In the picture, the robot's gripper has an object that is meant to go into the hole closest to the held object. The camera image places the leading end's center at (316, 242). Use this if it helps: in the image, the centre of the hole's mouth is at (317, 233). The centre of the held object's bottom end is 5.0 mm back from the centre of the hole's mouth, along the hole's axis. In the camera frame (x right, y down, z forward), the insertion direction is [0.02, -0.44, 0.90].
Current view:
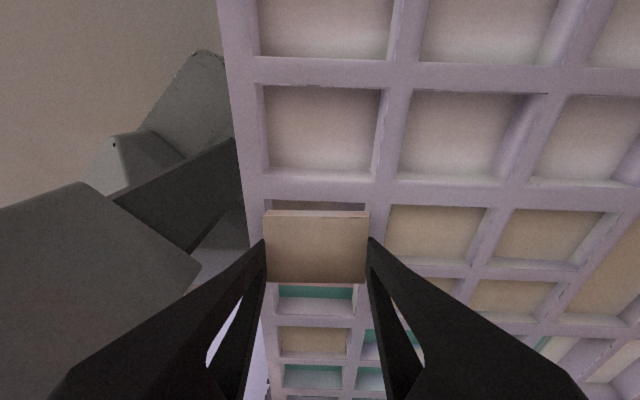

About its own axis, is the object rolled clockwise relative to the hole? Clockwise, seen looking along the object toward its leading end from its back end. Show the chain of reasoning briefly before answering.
Across its leading end, its midline runs from (269, 242) to (364, 243)
Matched to the hole, that would run from (269, 240) to (363, 244)
So it's rolled about 2° anticlockwise
Final answer: No

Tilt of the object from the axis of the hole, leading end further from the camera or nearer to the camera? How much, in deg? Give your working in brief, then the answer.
Leading end at (316, 242)
10 mm back along its center line: (315, 251)
If it were straight, that would be at (315, 254)
The difference has a component of 3.0 px nearer to the camera
At about 1.54 px/mm, that's 3.0 / 1.54 = 1.9 mm
Its back end leans asin(1.9 / 10) = 11° that way, so its leading end points further from the camera
Final answer: Further, 11°

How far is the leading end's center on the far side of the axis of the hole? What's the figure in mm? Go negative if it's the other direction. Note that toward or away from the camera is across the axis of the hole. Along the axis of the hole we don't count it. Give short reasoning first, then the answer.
Leading end at (316, 242), hole at (317, 233)
Gap along the axis ≈ 5.0 mm
Pushed straight in, it lands at (316, 237)
Its miss has a component of 3.5 px further from the camera
Scale that way ≈ 1.44 px/mm
Offset = 3.5 / 1.44 = 2.4 mm
Final answer: 2.4

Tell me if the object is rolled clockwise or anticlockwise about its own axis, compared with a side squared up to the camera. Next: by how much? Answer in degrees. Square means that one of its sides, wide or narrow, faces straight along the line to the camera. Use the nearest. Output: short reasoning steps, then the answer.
Across its leading end, its midline runs from (269, 242) to (364, 243)
Square to the camera, that would run from (269, 239) to (363, 245)
So it's rolled about 3° anticlockwise
Final answer: Anticlockwise, 3°

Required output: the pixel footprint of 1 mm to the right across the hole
1.8

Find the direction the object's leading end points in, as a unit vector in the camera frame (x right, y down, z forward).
[0.01, -0.26, 0.97]

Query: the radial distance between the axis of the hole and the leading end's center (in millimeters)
2.5 mm
